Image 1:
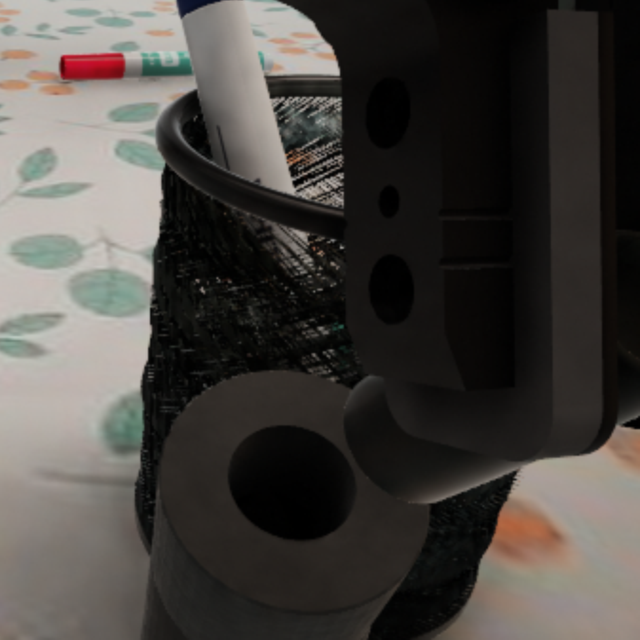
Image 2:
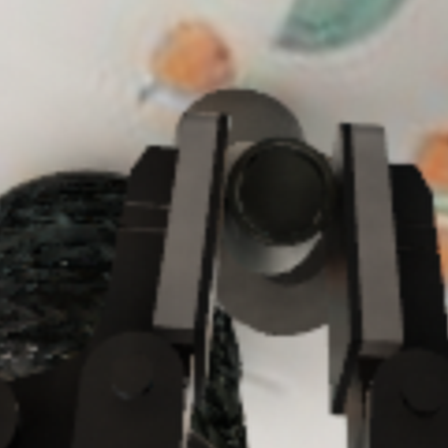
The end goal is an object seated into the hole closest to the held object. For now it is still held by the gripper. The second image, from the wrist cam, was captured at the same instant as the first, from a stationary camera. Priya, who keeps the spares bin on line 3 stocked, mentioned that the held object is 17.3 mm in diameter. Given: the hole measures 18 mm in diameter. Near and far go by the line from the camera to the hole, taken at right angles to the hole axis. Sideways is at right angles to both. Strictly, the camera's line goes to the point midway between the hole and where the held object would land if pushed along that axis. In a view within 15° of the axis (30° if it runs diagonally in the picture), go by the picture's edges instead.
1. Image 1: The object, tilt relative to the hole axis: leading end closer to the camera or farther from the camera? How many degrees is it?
0°
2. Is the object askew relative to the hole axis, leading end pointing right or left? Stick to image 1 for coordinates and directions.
Left
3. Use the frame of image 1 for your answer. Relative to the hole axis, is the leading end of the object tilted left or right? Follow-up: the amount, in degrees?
20° left
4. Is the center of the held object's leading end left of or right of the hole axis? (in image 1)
Right
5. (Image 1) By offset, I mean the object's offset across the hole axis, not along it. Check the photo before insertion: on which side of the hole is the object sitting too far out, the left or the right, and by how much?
The right, 10.9 mm
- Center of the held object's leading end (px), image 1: [404, 436]
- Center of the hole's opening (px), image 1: [291, 480]
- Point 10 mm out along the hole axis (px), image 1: [302, 448]
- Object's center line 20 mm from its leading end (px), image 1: [510, 380]
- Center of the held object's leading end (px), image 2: [268, 226]
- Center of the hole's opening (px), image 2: [290, 241]
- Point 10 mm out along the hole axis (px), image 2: [306, 247]
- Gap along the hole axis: 17.6 mm
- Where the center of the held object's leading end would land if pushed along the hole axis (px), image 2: [242, 216]
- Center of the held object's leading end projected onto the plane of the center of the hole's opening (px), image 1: [374, 495]
